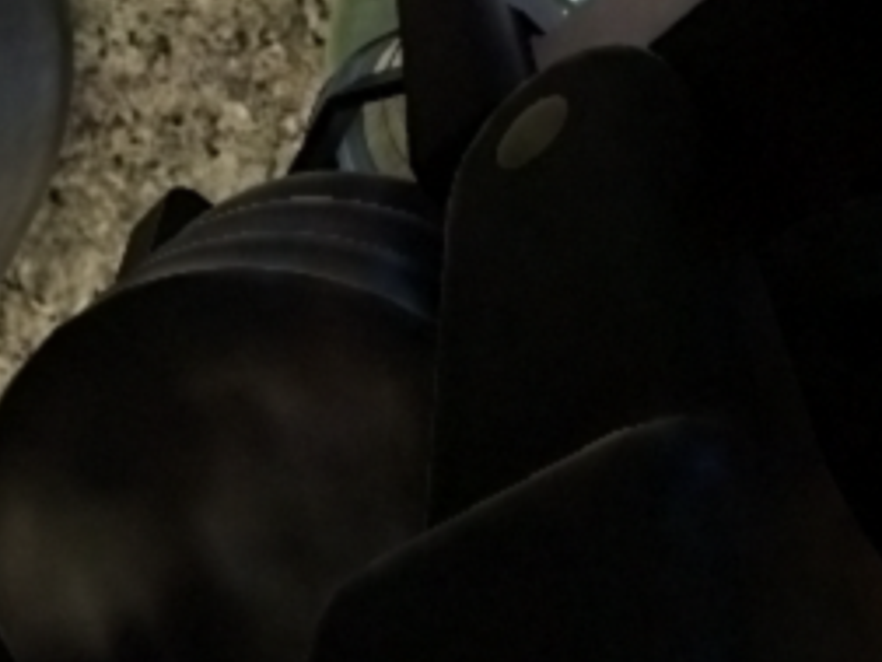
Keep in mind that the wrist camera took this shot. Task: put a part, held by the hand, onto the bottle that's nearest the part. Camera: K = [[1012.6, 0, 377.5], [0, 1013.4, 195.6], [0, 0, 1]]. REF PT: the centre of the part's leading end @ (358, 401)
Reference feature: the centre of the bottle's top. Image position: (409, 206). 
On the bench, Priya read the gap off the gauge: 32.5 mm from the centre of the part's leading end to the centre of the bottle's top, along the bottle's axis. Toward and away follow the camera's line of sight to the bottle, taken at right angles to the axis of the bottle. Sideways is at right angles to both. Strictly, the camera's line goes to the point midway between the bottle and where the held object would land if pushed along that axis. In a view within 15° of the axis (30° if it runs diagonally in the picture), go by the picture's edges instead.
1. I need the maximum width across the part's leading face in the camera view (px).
488 px
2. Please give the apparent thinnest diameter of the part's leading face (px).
427 px
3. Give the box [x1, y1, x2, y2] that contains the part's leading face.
[131, 167, 605, 610]
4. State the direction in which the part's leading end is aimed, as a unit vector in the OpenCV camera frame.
[0.20, -0.27, 0.94]
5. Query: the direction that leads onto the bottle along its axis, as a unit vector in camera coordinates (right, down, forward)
[0.21, -0.25, 0.95]
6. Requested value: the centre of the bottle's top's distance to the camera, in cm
9.2 cm
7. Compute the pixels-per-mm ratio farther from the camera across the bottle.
10.5
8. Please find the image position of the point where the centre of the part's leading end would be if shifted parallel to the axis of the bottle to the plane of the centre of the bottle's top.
(439, 244)
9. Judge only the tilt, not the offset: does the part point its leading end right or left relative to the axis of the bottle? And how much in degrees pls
Left, 1 degree
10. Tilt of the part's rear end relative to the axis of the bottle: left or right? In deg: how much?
Right, 1 degree
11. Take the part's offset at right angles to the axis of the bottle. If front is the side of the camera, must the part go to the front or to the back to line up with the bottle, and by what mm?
To the front, 1.7 mm.
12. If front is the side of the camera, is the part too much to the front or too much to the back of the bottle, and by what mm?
Too much to the back, 1.7 mm.
